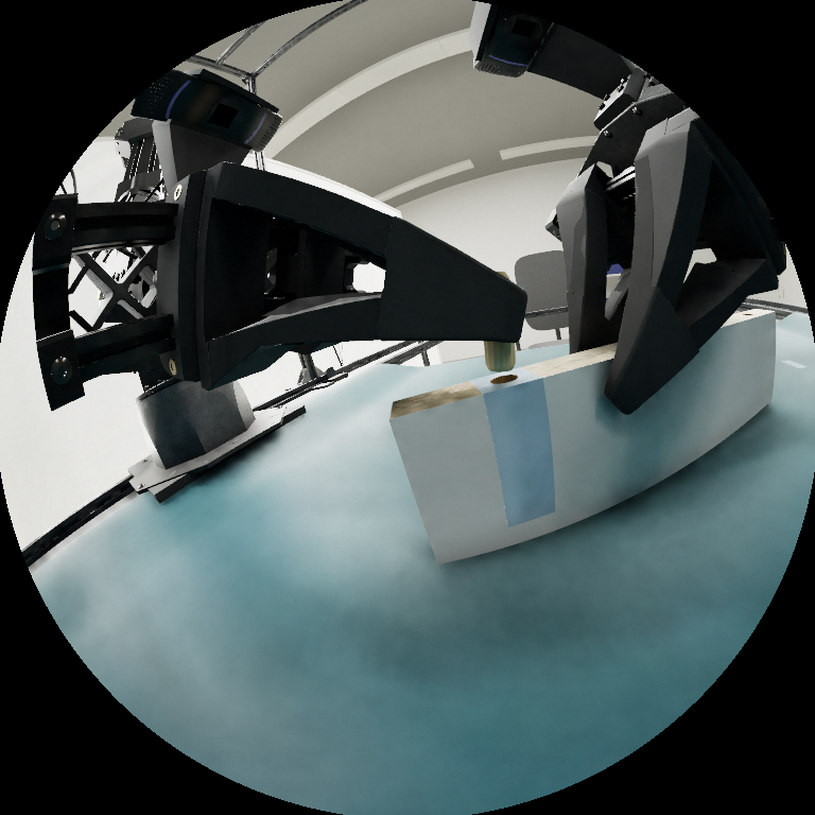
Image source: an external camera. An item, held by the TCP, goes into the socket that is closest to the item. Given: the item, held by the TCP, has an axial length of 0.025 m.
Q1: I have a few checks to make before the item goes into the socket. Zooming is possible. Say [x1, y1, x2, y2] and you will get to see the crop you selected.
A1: [460, 320, 570, 430]
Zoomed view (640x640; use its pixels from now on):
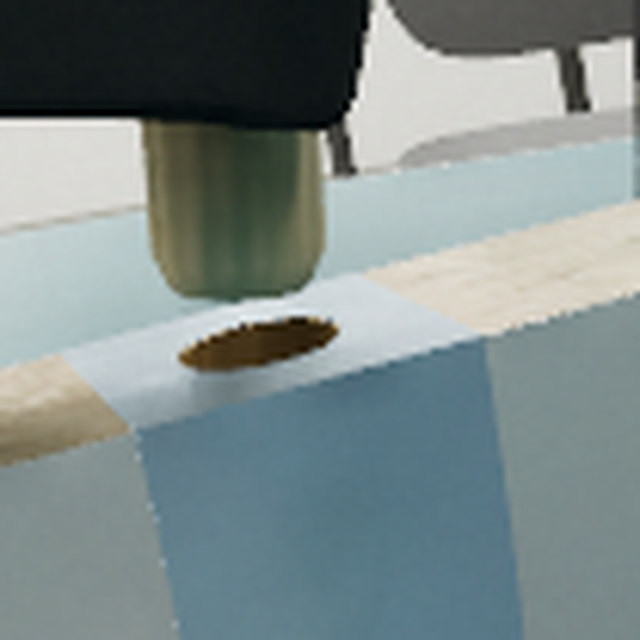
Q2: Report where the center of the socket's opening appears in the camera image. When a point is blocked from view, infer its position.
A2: (258, 344)
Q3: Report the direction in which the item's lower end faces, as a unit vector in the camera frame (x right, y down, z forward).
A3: [0.13, 0.93, 0.34]
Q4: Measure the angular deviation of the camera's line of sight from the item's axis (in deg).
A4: 76.5 degrees
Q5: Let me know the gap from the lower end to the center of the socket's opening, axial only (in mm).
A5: 3.8 mm
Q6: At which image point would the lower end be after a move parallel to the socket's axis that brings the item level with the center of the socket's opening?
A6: (254, 367)
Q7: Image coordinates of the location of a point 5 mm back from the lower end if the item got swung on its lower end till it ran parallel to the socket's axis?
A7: (218, 175)
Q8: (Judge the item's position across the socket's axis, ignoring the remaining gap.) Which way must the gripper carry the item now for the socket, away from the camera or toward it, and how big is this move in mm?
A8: Away from the camera, 3.8 mm.
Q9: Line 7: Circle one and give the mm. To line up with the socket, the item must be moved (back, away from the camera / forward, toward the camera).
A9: Back, away from the camera, 3.8 mm
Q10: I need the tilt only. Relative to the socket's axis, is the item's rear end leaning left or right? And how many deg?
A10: right, 8.2 degrees
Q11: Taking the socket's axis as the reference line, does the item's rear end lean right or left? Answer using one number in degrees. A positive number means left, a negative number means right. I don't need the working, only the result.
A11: -8.2
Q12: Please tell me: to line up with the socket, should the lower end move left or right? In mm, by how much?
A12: right, 0.4 mm
